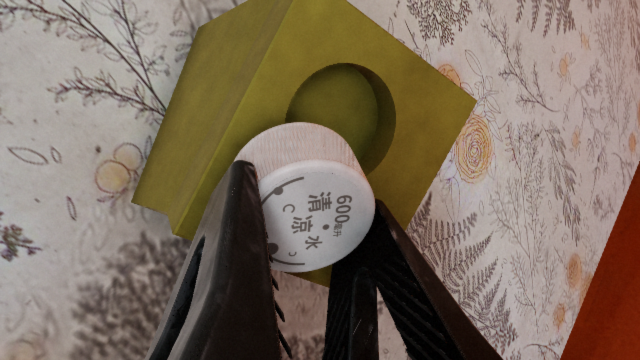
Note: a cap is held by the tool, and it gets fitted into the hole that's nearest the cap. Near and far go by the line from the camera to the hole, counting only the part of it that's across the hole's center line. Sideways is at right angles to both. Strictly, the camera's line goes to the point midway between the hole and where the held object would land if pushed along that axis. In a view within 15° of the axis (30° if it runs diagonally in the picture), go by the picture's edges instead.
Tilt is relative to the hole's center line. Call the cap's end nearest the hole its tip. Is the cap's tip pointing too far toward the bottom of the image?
No
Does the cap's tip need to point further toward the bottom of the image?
Yes
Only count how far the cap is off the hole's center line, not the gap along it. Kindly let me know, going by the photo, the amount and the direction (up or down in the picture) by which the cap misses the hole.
Down, 16 mm
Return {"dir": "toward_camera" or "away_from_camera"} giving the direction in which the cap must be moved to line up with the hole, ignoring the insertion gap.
{"dir": "away_from_camera"}
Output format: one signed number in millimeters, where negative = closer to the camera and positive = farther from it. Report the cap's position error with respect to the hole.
-7
